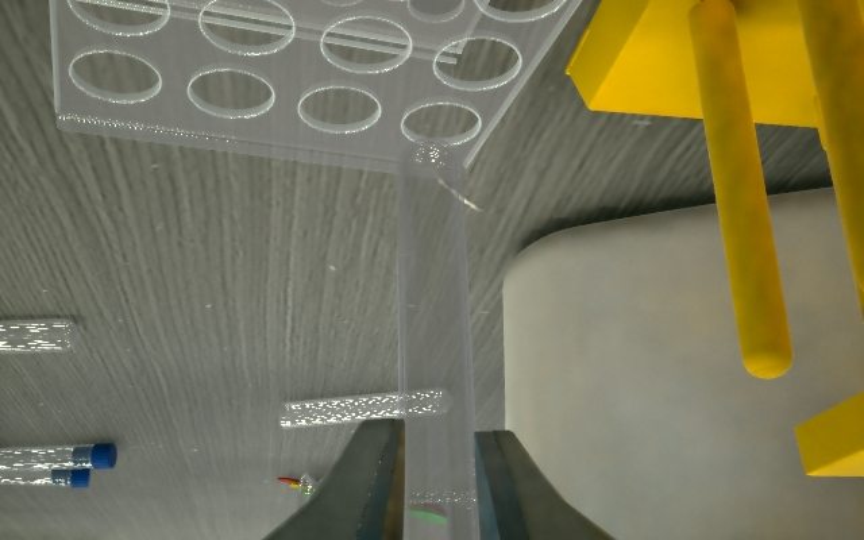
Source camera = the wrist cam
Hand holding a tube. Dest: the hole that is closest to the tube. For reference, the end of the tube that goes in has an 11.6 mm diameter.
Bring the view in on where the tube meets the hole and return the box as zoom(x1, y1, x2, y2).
zoom(310, 80, 630, 400)
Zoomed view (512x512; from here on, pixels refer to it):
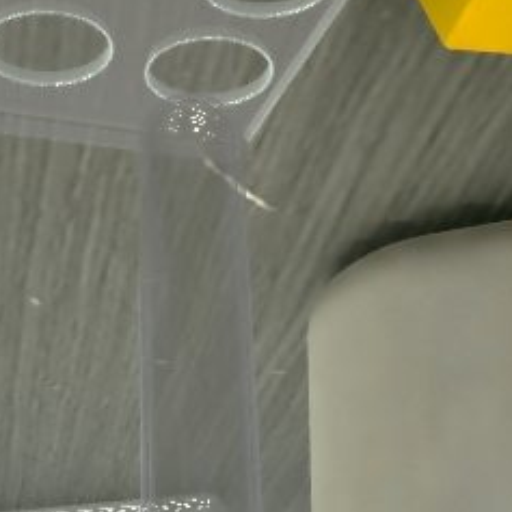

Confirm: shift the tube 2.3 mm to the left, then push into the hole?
Not yet. That move goes the wrong way. Swing the tube's rear end 3° away from the viewer, pivoting on its leading end. Shift the tube 2.3 mm to the right. Then slide it straight in.

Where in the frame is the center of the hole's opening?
(209, 74)

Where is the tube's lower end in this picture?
(189, 101)

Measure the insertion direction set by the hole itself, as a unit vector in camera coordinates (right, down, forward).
[-0.03, -0.91, 0.41]

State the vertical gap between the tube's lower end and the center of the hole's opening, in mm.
3.4

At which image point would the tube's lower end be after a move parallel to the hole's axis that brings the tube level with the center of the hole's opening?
(188, 75)

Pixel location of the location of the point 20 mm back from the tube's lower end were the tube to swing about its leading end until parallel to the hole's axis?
(195, 263)

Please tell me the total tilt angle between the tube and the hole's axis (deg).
3
